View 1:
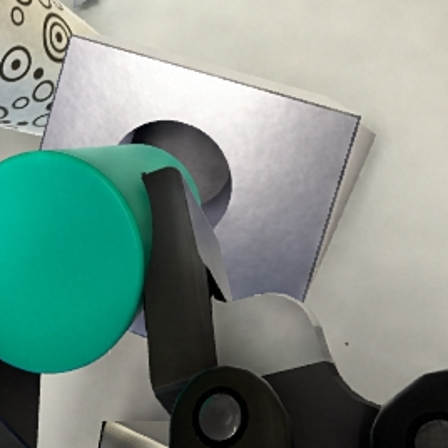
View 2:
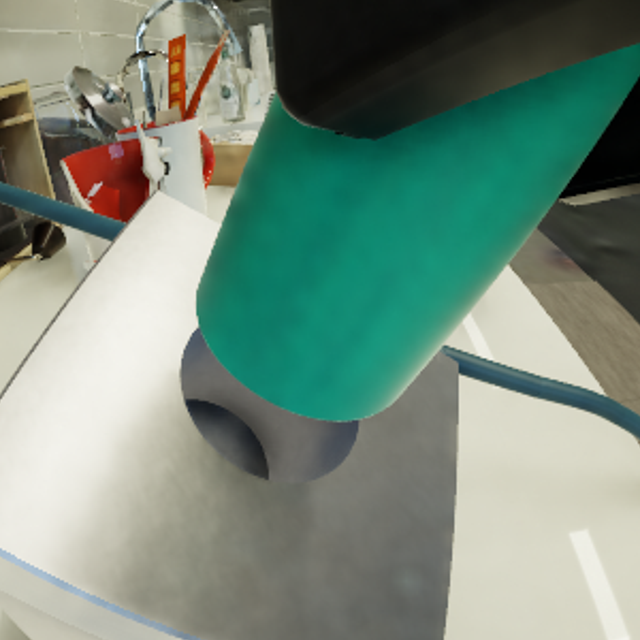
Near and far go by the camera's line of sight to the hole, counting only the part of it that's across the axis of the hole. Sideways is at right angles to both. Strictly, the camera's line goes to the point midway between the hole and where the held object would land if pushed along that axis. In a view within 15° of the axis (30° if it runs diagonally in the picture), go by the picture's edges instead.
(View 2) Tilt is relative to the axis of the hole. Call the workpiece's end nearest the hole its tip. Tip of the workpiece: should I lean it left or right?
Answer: Left.

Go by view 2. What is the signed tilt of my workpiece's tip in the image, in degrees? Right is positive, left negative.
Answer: 9°

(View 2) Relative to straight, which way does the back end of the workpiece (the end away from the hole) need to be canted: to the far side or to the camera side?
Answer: Camera side

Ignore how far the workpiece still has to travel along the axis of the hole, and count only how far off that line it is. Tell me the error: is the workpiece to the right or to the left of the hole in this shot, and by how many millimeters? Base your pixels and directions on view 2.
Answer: To the left, 2.7 millimeters

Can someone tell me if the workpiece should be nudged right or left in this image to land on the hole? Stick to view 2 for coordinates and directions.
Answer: It should be nudged right.

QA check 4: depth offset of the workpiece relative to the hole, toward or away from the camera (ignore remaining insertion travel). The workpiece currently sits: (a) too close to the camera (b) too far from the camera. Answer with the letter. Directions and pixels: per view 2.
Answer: a

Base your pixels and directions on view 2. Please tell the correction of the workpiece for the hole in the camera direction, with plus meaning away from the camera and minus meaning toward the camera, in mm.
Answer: +4.9 mm

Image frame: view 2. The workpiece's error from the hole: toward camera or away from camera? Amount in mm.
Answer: Toward camera, 4.9 mm.
